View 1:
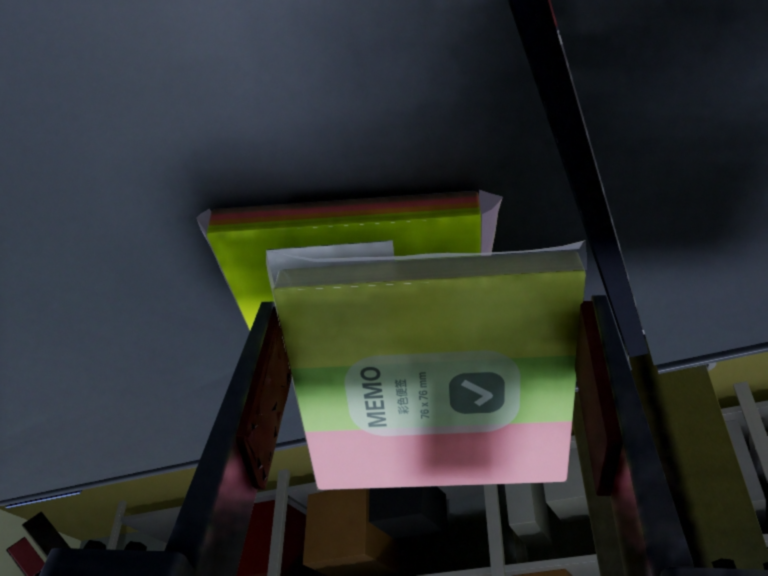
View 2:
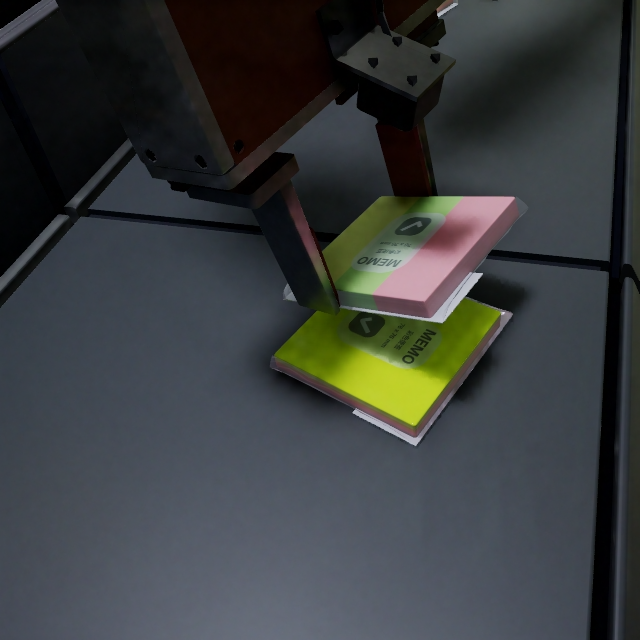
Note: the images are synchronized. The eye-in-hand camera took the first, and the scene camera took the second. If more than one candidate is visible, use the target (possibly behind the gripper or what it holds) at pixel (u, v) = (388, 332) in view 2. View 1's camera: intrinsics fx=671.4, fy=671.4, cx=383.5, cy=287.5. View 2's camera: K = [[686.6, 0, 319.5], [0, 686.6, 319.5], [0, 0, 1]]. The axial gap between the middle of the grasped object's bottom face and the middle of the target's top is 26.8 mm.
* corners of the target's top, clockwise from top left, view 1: (201, 233), (486, 214), (483, 365), (268, 375)
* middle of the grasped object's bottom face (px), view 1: (430, 371)
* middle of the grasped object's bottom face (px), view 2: (405, 259)
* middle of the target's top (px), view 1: (359, 307)
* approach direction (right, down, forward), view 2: [0.13, 0.70, 0.70]
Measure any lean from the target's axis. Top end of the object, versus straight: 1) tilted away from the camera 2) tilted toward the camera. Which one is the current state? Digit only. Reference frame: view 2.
1
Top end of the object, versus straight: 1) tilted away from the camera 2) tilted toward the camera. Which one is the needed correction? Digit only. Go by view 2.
2
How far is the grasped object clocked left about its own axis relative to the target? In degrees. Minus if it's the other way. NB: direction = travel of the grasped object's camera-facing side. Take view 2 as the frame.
0
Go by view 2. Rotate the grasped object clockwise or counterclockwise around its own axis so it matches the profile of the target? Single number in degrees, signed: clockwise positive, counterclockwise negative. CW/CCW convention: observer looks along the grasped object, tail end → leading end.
0
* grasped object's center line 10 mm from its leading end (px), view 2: (398, 241)
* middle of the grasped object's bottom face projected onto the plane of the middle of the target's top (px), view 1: (427, 297)
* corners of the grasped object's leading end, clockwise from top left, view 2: (284, 301), (378, 211), (533, 215), (442, 326)
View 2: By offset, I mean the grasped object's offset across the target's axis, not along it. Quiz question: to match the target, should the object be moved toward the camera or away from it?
Toward it
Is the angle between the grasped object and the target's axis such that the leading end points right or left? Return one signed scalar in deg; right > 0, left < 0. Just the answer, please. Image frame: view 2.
14
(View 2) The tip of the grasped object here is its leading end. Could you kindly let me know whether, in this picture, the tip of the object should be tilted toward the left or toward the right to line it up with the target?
The tip should be tilted toward the left.
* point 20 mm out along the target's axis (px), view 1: (358, 360)
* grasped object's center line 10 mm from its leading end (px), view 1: (431, 395)
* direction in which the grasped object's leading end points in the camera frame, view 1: [0.03, -0.57, 0.82]
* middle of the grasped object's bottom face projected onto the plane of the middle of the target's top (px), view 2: (407, 302)
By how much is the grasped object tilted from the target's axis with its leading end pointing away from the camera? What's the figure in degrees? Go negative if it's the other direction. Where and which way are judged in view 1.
18
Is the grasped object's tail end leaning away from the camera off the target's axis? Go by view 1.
no
